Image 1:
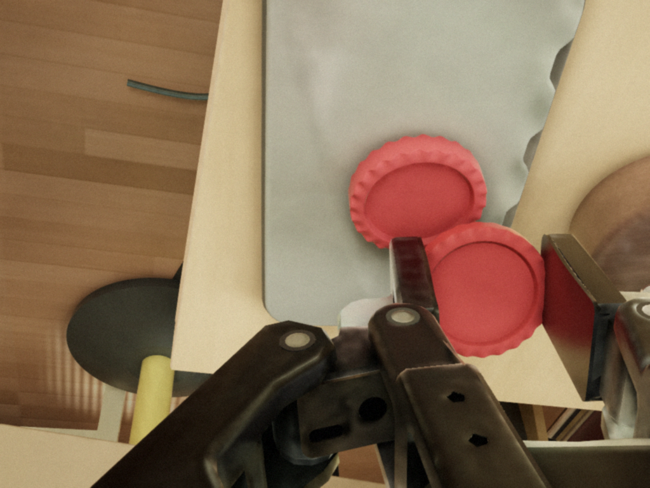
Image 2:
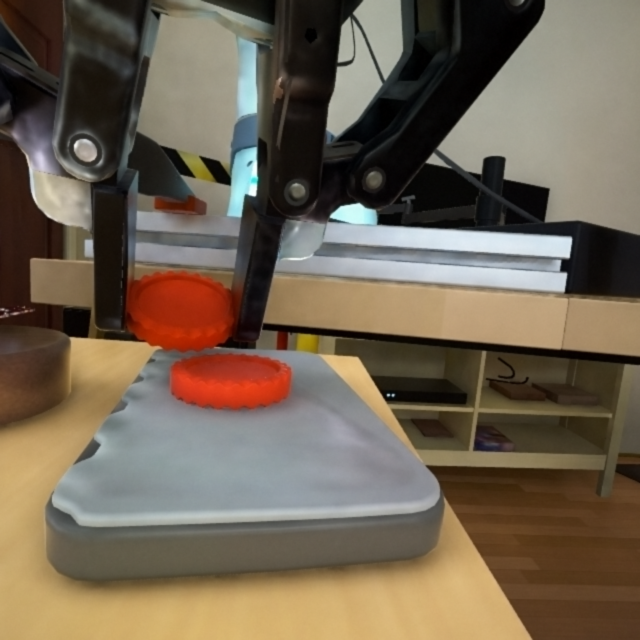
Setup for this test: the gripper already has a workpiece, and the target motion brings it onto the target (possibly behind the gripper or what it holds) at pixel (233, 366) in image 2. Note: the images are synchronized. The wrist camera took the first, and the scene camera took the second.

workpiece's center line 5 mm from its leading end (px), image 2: (183, 303)
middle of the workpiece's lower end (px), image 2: (182, 316)
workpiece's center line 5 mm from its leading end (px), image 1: (480, 293)
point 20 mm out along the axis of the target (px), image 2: (237, 292)
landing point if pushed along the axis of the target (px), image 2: (181, 351)
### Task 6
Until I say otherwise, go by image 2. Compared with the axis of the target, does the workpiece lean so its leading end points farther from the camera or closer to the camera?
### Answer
farther
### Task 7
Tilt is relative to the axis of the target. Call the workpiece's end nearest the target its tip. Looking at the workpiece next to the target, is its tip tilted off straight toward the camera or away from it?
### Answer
Its tip is tilted off away from the camera.
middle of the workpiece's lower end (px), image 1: (477, 286)
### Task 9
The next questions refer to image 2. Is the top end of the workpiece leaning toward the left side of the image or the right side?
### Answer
Right side
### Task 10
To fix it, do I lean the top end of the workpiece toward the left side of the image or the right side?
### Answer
Left side
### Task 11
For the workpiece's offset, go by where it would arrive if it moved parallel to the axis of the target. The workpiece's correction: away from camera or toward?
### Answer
Toward the camera.
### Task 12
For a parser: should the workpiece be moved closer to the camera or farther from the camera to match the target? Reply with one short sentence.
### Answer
It should be moved closer to the camera.
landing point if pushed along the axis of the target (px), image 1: (468, 254)
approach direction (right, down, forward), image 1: [-0.05, -0.71, 0.71]
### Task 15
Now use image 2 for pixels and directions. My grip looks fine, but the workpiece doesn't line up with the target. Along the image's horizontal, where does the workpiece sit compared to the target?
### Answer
To the left of it.
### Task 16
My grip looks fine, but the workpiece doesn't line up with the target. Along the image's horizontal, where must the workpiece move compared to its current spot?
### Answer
To the right of it.
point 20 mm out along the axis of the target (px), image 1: (432, 269)
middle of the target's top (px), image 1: (418, 206)
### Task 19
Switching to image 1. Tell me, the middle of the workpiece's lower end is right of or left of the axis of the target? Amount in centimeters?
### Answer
right, 0.88 cm
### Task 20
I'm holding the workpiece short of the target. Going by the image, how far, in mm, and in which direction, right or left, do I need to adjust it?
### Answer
8.8 mm, left
